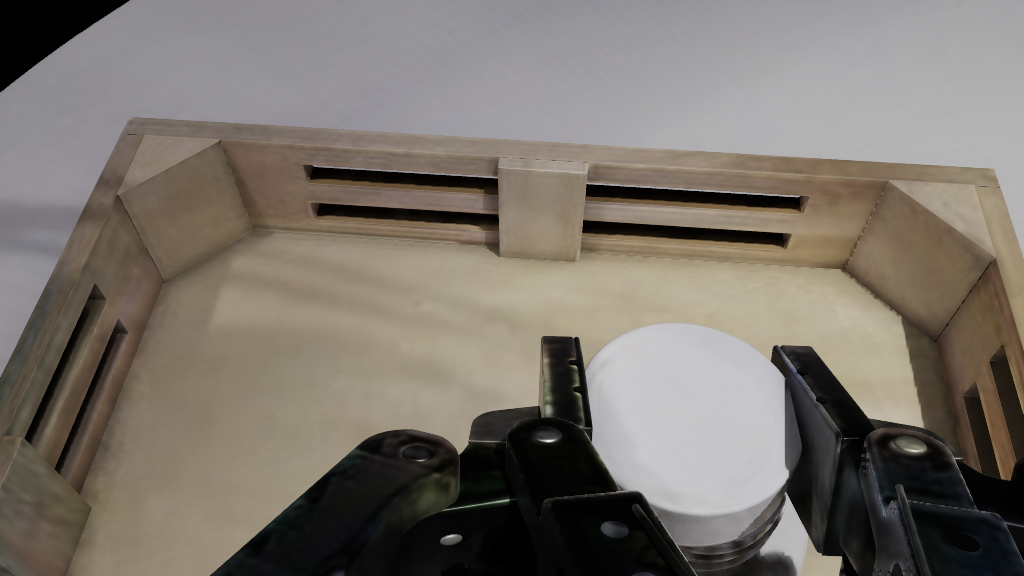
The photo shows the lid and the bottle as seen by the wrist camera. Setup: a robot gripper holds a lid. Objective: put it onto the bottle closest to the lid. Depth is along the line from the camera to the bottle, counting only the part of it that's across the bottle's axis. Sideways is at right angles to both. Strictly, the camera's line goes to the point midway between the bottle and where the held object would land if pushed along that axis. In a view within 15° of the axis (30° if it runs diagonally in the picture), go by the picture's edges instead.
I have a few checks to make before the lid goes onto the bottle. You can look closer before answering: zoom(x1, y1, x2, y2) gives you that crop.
zoom(500, 166, 910, 576)
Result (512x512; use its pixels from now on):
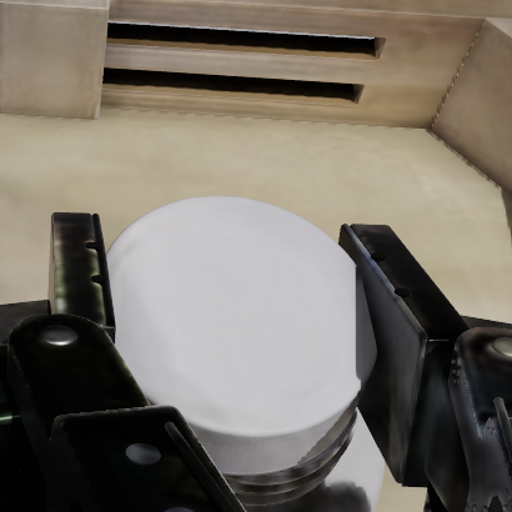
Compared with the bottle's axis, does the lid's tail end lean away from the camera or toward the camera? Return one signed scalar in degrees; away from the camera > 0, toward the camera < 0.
5
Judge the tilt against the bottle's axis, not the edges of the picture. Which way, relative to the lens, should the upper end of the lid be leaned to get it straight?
Toward the lens
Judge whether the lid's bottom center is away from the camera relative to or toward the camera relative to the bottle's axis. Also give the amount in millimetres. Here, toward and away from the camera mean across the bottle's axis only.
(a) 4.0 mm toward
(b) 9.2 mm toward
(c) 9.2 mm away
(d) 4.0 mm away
b
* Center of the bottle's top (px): (255, 370)
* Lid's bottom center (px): (223, 347)
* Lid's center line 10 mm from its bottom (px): (234, 309)
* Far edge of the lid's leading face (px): (261, 247)
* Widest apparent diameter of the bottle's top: 220 px
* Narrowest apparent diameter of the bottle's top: 187 px
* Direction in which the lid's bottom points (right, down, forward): [-0.02, 0.66, 0.75]
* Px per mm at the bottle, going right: 6.3
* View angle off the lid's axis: 33°
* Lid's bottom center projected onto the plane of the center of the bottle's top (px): (204, 404)
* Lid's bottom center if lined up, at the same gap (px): (279, 311)
